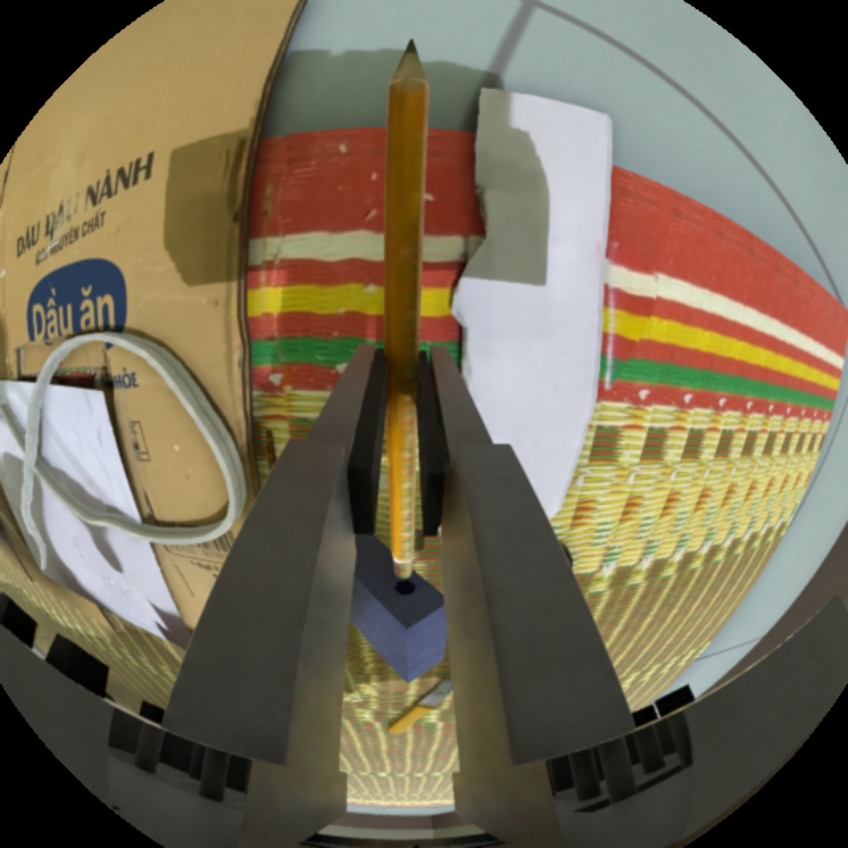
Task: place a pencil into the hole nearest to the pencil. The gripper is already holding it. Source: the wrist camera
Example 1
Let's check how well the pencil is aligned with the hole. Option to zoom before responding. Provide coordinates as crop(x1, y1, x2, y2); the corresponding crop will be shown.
crop(350, 490, 490, 630)
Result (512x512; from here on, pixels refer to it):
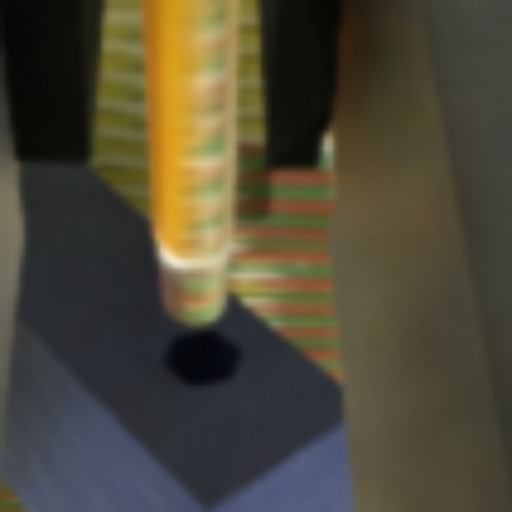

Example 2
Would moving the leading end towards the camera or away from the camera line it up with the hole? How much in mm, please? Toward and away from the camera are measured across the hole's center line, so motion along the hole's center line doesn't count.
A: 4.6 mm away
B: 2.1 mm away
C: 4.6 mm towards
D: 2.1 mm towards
B

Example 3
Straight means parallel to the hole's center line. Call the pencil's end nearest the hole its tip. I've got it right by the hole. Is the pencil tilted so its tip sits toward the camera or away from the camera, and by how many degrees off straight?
Tip away from the camera, 12°
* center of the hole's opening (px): (202, 357)
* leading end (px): (195, 302)
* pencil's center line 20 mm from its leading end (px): (193, 192)
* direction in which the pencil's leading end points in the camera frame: [-0.04, 0.83, 0.55]
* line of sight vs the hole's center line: 41°
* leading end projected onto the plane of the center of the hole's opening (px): (196, 371)
